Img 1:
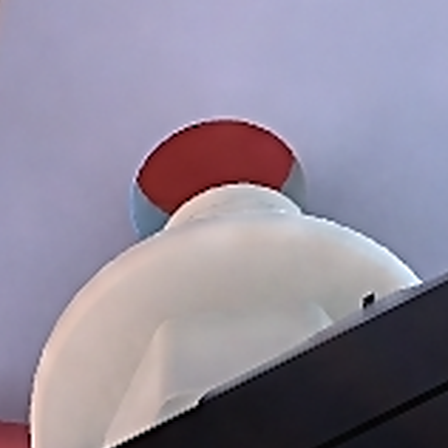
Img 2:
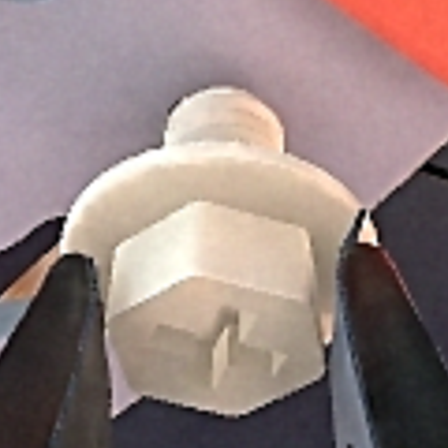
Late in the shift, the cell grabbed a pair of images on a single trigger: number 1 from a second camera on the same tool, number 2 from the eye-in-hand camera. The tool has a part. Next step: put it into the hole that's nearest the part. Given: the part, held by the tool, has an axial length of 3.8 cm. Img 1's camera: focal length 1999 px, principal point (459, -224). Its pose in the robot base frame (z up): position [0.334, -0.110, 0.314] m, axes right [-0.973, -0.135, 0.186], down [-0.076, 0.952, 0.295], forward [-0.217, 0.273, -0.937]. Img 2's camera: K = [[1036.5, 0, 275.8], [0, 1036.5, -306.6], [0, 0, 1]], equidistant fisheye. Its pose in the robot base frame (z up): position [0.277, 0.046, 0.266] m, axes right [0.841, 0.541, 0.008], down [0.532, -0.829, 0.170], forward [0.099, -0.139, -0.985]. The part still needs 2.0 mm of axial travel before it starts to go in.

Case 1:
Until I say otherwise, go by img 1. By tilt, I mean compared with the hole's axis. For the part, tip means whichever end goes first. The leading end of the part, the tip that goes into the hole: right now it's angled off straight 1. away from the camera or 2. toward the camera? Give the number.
1

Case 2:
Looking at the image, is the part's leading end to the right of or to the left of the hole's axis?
Right

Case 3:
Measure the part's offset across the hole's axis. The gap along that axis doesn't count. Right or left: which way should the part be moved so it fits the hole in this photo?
left

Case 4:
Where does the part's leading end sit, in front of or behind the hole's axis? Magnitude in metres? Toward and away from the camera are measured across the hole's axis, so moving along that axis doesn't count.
0.0036 m behind

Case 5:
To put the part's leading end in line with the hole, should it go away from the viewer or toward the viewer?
Toward
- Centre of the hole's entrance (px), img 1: (219, 198)
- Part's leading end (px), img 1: (237, 243)
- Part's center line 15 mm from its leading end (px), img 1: (245, 330)
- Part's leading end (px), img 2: (221, 124)
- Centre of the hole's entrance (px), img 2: (220, 139)
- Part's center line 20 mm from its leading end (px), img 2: (217, 230)
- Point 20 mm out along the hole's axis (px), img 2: (213, 237)
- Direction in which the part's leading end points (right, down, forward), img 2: [-0.02, -0.22, 0.97]
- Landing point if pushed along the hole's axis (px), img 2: (222, 116)
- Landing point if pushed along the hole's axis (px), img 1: (235, 232)
